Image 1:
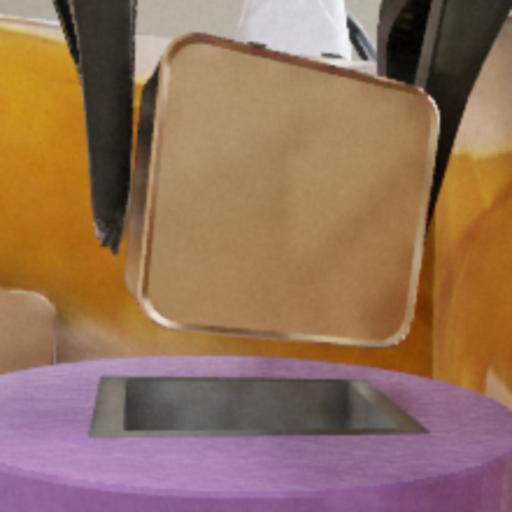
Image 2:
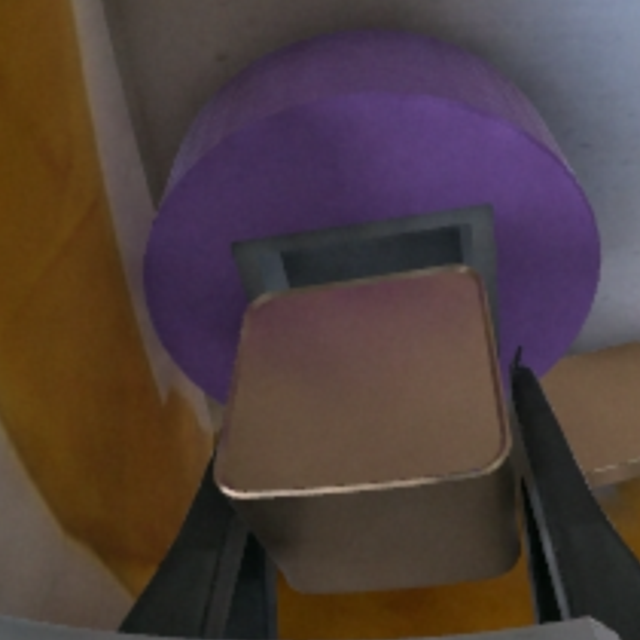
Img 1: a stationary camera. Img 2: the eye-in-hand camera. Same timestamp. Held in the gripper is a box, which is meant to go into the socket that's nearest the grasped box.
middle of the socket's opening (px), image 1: (255, 402)
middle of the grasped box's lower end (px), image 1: (258, 328)
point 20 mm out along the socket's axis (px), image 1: (260, 301)
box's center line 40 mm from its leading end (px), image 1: (283, 112)
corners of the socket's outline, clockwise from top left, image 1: (125, 380), (349, 382), (401, 428), (120, 431)
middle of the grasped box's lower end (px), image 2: (380, 345)
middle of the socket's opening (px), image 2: (376, 309)
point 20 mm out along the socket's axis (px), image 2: (382, 374)
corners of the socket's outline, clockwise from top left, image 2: (253, 255), (473, 222), (480, 352), (294, 379)
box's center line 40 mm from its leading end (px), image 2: (381, 514)
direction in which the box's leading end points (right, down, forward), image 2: [0.02, -0.56, 0.83]
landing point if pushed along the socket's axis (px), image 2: (376, 296)
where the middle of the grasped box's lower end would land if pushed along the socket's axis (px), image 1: (254, 407)
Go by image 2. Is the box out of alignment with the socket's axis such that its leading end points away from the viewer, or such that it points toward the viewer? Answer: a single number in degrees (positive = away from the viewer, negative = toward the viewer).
-1.0
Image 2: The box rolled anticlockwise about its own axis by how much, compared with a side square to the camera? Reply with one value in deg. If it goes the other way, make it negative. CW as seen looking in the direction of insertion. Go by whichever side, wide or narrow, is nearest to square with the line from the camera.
10.7
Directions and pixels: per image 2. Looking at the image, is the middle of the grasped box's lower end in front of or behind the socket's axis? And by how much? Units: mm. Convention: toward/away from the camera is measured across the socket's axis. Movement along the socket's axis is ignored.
in front, 4.0 mm
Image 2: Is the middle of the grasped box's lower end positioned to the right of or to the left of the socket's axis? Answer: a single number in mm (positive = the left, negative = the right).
-0.3
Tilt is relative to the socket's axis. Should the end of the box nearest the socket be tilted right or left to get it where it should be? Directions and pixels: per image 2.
left
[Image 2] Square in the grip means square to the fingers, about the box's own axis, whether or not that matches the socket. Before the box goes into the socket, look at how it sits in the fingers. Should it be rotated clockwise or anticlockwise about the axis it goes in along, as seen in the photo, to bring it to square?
It should be rotated clockwise.
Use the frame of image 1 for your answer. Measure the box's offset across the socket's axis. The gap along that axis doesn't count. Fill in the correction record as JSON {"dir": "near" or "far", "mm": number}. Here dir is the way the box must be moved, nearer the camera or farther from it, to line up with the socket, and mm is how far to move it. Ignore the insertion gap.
{"dir": "far", "mm": 4.0}
